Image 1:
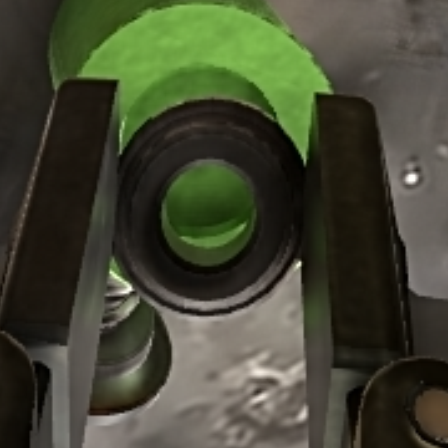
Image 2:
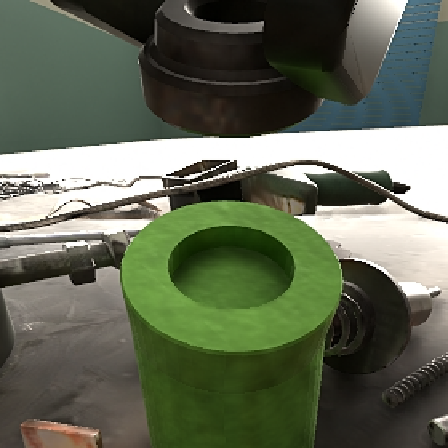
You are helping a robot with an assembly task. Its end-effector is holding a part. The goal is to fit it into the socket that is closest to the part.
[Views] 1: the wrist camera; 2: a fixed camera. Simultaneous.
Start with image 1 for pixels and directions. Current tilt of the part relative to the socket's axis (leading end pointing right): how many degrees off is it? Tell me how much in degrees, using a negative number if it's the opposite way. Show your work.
Leading end at (209, 198)
10 mm back along its center line: (208, 215)
If it were straight, that would be at (208, 220)
The difference has a component of 0.2 px right
At about 8.6 px/mm, that's 0.2 / 8.6 = 0.0 mm
Its tail end leans asin(0.0 / 10) = 0° that way
So: 0
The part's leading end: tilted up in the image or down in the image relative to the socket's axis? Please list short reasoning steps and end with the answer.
Leading end at (209, 198)
10 mm back along its center line: (208, 215)
If it were straight, that would be at (208, 220)
The difference has a component of 5.0 px up in the image
At about 9.13 px/mm, that's 5.0 / 9.13 = 0.5 mm
Its tail end leans asin(0.5 / 10) = 3° that way, so its leading end points down in the image
So: down
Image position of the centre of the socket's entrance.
(199, 150)
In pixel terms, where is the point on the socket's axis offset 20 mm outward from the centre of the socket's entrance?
(197, 179)
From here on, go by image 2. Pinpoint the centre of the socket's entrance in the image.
(231, 263)
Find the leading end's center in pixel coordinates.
(233, 95)
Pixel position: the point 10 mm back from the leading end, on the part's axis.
(236, 6)
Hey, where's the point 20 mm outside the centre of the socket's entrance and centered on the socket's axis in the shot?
(238, 170)
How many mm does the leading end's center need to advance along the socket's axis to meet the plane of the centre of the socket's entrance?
30.8 mm
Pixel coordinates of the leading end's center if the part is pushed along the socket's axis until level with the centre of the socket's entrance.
(224, 260)
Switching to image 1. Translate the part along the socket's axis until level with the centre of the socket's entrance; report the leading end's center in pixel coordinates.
(210, 150)
